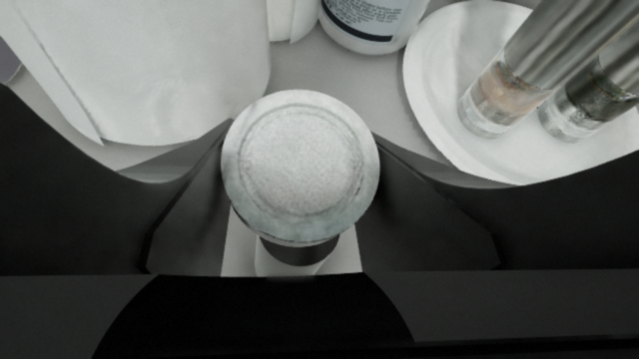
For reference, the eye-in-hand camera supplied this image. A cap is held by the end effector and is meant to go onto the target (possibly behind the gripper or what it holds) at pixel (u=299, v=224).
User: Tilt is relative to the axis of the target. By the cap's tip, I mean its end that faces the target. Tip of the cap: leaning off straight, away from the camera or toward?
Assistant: Away

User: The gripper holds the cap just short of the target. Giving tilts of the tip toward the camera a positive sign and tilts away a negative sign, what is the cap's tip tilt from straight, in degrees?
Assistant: -9.7°

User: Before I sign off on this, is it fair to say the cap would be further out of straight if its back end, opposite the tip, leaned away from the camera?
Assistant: No

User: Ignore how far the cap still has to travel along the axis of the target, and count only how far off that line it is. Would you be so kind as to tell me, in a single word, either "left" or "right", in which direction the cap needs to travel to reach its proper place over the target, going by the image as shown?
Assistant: right

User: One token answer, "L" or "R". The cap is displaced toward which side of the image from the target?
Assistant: L

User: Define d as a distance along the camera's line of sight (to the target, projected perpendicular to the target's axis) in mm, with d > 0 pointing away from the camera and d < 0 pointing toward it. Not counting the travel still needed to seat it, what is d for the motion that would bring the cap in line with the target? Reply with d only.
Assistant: 13.5

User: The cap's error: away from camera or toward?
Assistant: Toward the camera.

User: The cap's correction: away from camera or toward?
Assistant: Away from the camera.
